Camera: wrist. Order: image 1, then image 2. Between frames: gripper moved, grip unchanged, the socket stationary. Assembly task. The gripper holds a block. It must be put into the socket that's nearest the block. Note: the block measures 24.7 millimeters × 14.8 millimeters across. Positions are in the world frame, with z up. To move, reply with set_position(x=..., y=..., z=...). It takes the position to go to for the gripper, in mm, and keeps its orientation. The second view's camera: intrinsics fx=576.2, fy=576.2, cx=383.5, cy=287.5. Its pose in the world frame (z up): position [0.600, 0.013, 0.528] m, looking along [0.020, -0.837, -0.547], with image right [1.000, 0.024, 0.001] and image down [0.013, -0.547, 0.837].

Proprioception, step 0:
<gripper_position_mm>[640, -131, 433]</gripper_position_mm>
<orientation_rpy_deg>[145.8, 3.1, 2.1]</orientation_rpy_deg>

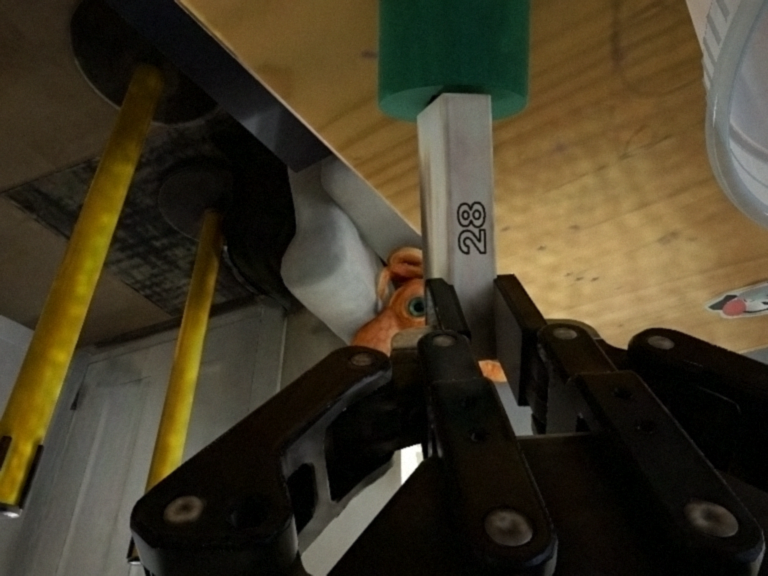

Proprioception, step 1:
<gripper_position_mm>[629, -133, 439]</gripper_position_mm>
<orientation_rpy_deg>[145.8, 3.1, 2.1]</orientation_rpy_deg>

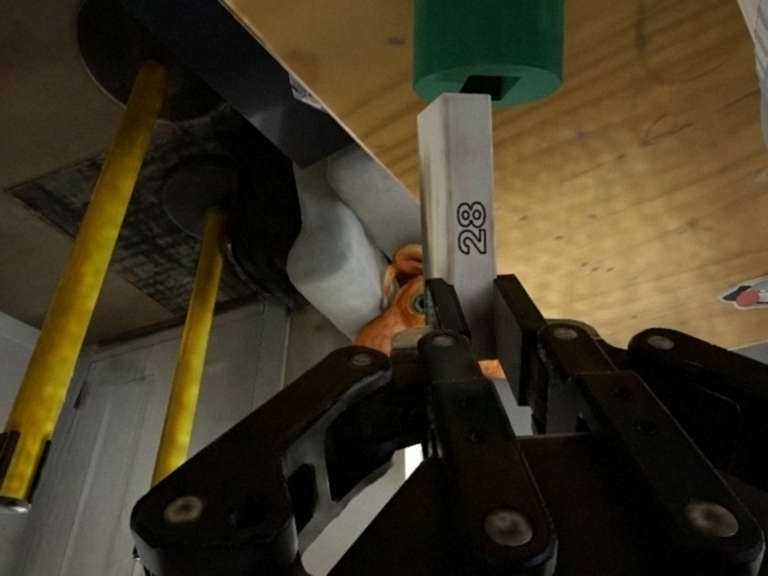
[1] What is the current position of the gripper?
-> [629, -133, 439]

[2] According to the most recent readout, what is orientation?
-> [145.8, 3.1, 2.1]
